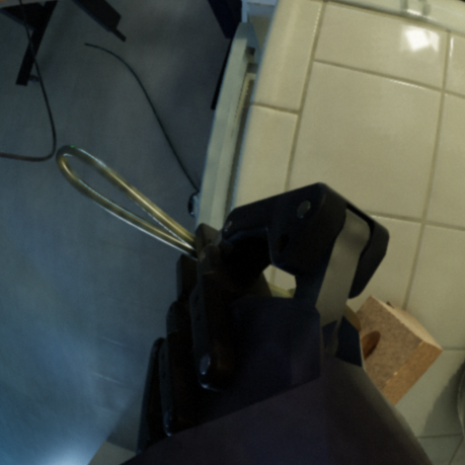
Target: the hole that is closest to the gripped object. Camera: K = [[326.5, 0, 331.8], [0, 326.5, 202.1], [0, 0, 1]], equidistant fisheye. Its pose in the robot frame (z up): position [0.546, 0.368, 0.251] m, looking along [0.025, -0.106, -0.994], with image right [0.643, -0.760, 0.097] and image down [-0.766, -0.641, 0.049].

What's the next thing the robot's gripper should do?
Tilt the gripped object's tail end 3° down in the image and 20° towards the camera, pivoting on its leading end. Shift the gripped object 0.0081 m down in the image and 0.0026 m towards the camera. Then push it straight in.
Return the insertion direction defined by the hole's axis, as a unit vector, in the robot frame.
[0.00, -0.85, -0.53]
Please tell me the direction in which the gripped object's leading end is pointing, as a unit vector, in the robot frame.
[0.10, -0.97, -0.22]
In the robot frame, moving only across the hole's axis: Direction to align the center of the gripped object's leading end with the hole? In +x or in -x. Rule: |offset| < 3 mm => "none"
-x
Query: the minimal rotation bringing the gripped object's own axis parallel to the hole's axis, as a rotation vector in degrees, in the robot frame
[20, 3, -5]
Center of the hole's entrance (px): (361, 350)
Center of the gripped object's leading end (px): (358, 336)
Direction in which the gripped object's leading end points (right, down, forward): [0.78, 0.54, 0.32]
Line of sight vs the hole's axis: 34°
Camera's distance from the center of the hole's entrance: 21.6 cm
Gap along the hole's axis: 0.0055 m
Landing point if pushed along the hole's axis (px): (362, 338)
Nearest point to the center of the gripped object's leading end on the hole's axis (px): (356, 349)
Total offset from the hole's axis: 0.0085 m
